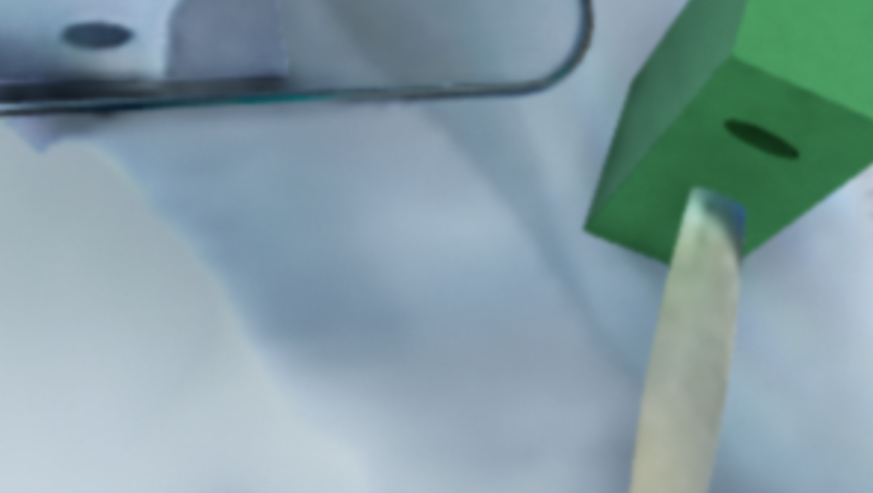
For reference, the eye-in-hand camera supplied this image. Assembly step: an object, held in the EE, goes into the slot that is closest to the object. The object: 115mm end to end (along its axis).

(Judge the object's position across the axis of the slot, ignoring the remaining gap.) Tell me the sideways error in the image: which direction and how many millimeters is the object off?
Left, 4 mm

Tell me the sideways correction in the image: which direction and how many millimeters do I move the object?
Right, 4 mm

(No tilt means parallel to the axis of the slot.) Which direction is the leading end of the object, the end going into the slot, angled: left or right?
left

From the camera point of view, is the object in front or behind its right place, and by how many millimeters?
Behind, 4 mm

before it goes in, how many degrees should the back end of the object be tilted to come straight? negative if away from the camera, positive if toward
-12°

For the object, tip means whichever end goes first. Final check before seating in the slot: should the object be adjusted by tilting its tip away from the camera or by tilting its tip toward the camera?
It should be adjusted by tilting its tip 12° toward the camera.
